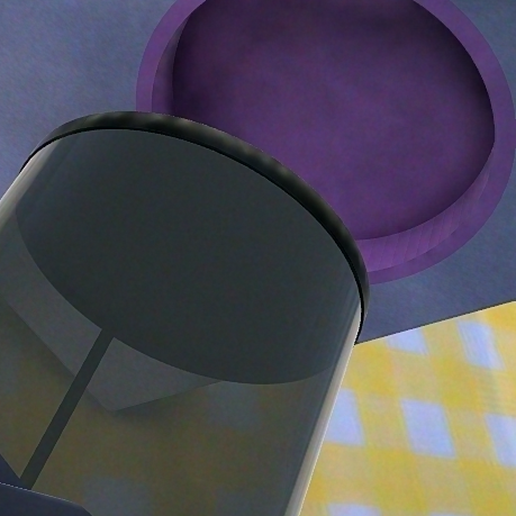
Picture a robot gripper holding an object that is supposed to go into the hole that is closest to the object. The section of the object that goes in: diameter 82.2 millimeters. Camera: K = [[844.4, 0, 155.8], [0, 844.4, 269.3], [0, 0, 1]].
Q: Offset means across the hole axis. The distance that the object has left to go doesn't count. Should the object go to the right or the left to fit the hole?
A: It should go to the right.
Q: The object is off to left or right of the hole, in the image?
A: Left
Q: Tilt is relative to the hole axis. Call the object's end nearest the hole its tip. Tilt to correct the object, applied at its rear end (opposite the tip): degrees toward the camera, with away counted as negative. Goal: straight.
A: 10°
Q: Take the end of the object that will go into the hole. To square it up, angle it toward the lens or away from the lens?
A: Away from the lens
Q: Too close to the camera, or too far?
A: Too far.
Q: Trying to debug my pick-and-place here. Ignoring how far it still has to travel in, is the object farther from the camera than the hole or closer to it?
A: Farther
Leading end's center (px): (186, 256)
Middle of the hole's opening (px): (310, 139)
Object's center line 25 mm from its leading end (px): (142, 343)
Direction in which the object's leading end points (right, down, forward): [0.39, -0.73, 0.56]
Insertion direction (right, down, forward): [0.37, -0.62, 0.70]
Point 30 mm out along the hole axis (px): (278, 208)
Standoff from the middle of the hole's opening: 42.0 mm
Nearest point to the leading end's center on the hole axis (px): (263, 241)
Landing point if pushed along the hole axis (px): (241, 158)
